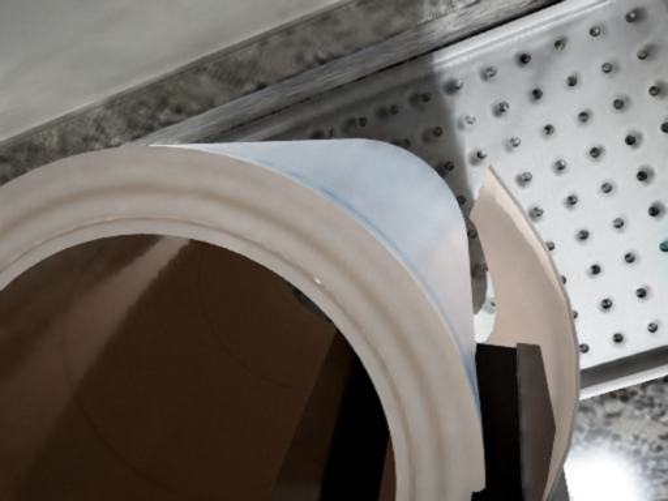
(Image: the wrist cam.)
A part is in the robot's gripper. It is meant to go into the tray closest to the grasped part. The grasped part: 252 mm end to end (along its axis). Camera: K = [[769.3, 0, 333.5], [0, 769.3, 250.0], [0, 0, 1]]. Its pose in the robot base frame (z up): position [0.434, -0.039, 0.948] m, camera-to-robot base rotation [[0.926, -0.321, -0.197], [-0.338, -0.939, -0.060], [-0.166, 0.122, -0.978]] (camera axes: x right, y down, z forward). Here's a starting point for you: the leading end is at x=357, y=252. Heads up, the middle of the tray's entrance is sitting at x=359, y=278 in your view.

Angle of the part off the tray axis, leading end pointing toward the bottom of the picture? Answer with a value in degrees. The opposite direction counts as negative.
-1
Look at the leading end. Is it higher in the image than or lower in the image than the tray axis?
Higher
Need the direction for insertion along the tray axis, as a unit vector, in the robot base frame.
[0.00, 0.00, -1.00]
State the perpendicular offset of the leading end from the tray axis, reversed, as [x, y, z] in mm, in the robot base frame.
[-3.6, -12.4, 0.0]
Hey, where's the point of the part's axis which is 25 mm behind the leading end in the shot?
x=349, y=259
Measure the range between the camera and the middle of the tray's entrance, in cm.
37.1 cm
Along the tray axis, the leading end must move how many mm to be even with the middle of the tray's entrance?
Hard to tell when looking along the axis: roughly 0 to 31 mm. A look from the side would help.
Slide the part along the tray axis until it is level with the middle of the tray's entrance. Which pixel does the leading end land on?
x=357, y=251
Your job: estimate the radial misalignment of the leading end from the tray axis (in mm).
12.9
